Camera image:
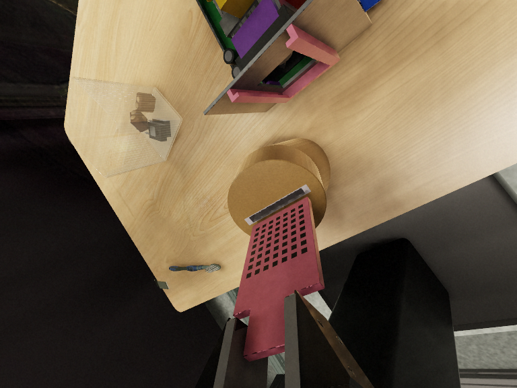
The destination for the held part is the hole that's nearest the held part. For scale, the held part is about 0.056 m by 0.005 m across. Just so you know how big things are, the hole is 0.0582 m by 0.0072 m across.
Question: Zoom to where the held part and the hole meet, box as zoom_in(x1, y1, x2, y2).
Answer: zoom_in(150, 90, 430, 370)
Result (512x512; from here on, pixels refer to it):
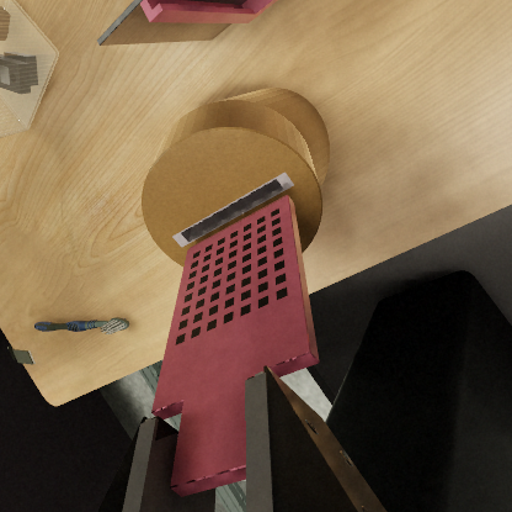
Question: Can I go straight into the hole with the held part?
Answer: No. Shift the held part 4.3 mm to the left and 3.2 mm further from the camera. Then slide it straight in.
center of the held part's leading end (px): (238, 224)
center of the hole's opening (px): (229, 212)
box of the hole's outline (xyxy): [180, 178, 284, 242]
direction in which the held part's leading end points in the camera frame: [0.11, -0.48, 0.87]
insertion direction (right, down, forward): [0.10, -0.50, 0.86]
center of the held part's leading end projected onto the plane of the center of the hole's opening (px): (238, 207)
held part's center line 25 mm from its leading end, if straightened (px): (236, 259)
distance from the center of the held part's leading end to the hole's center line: 5.3 mm
